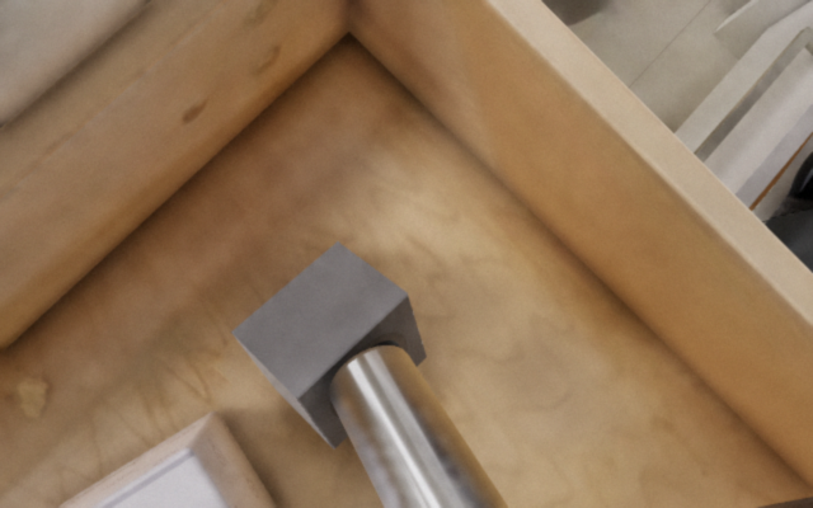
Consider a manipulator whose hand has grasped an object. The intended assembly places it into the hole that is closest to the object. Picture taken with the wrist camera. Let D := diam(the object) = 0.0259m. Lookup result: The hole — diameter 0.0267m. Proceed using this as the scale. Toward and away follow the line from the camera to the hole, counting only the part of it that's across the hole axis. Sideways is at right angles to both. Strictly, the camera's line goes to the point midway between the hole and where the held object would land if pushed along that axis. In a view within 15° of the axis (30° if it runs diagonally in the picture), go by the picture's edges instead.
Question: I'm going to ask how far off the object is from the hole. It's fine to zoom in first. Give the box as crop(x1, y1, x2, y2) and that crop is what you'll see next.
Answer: crop(220, 148, 580, 508)
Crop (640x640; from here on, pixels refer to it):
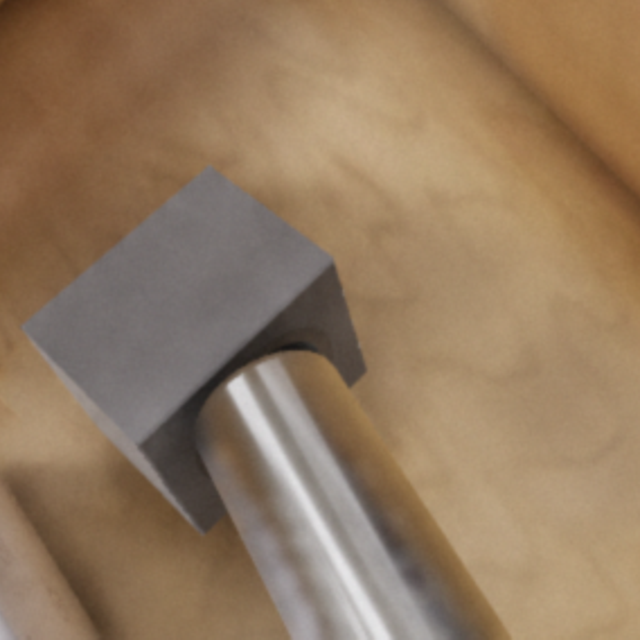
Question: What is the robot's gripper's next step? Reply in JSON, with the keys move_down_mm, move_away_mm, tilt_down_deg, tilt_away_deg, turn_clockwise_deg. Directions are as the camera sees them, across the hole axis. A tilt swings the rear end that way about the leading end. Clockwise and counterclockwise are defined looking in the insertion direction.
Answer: {"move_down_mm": -0.2, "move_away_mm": 13.2, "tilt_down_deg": -15, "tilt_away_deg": 7, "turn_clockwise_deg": 0}
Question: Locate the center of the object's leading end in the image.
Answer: x=263, y=402
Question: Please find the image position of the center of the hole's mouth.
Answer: x=267, y=404
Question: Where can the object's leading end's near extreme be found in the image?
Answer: x=230, y=369
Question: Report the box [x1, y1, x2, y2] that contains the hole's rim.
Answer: [209, 341, 321, 466]
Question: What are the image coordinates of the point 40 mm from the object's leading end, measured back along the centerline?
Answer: x=382, y=609
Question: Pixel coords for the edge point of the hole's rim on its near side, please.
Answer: x=239, y=379
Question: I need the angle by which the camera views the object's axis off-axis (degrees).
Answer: 56°
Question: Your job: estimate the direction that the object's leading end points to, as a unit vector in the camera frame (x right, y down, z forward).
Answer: [-0.46, -0.60, 0.65]
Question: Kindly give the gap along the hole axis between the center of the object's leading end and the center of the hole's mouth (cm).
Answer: 0.61 cm
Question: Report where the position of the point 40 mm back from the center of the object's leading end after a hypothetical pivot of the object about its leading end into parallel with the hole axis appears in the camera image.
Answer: x=445, y=564
